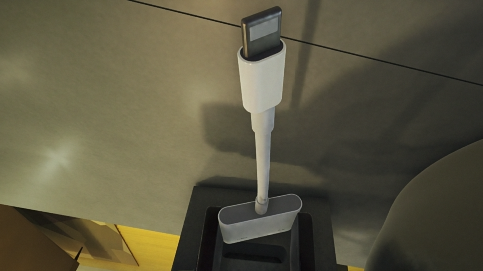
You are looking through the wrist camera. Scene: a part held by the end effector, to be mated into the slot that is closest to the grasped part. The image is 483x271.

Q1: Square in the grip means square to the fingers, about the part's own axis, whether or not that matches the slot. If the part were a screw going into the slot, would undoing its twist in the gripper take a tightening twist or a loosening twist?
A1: It would take a tightening twist of 17 degrees.
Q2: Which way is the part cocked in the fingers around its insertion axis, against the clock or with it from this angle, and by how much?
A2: Against the clock, 17°
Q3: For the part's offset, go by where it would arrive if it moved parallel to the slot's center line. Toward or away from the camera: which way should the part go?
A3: Toward the camera
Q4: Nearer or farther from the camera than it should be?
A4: farther
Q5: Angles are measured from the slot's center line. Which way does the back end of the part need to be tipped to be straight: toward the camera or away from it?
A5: The back end needs to be tipped away from the camera.
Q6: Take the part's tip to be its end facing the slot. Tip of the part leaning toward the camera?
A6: No
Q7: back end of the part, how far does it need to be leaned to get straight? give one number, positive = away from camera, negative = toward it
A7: +3°
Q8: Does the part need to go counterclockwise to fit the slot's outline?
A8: No
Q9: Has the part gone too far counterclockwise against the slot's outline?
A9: Yes
